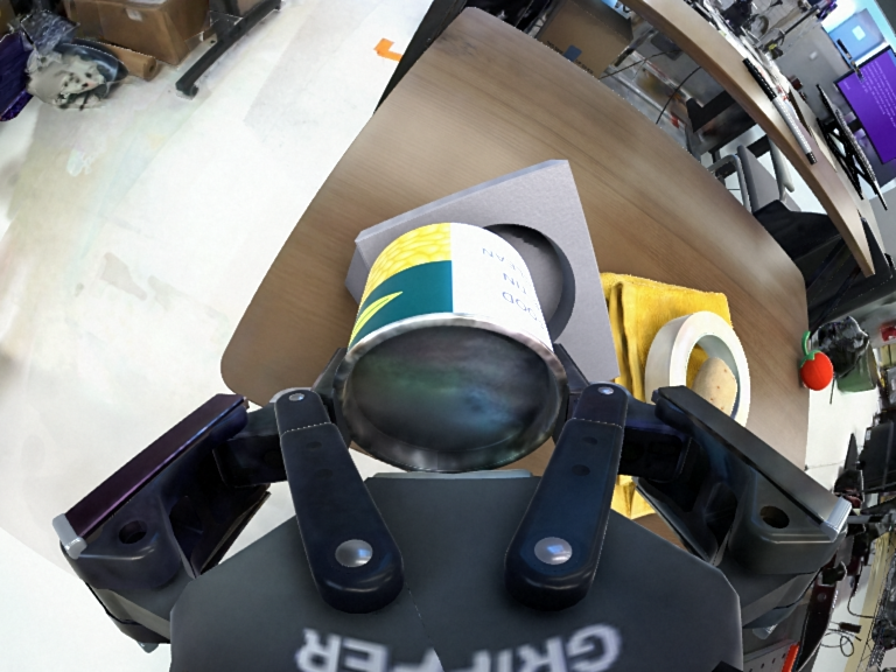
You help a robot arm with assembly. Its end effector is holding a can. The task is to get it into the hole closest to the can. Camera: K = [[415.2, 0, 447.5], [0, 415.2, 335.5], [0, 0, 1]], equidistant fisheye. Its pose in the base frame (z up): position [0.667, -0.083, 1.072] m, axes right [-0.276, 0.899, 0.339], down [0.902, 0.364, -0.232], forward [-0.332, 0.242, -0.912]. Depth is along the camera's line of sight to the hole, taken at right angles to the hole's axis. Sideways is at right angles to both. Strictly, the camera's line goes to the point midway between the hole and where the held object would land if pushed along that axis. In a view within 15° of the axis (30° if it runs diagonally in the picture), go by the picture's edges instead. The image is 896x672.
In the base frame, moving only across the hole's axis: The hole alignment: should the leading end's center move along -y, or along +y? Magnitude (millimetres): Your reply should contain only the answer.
23.9 mm +y
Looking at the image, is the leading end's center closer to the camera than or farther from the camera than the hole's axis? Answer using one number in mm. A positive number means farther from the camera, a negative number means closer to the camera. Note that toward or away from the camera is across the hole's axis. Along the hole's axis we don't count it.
-14.3
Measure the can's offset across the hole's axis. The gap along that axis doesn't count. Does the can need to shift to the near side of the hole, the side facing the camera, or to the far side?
far
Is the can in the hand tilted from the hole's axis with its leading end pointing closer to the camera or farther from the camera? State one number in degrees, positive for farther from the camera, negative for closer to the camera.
-12
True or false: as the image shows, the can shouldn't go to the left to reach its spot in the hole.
True
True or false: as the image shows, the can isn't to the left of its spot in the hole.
False
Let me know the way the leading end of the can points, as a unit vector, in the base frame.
[-0.82, -0.04, -0.56]
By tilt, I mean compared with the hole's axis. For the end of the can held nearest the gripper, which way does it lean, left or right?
left
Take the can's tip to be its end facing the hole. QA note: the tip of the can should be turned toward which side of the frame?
Left
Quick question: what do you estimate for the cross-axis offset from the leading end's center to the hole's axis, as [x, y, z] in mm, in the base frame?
[-4.5, 23.9, 3.9]
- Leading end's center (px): (449, 299)
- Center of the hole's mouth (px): (504, 299)
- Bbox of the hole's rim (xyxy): [428, 223, 575, 366]
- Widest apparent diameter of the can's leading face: 166 px
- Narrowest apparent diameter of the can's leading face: 138 px
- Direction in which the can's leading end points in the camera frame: [0.00, -0.63, 0.78]
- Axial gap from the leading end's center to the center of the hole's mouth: 12.7 mm
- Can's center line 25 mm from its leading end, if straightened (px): (455, 324)
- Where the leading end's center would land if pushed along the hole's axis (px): (446, 289)
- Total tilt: 15°
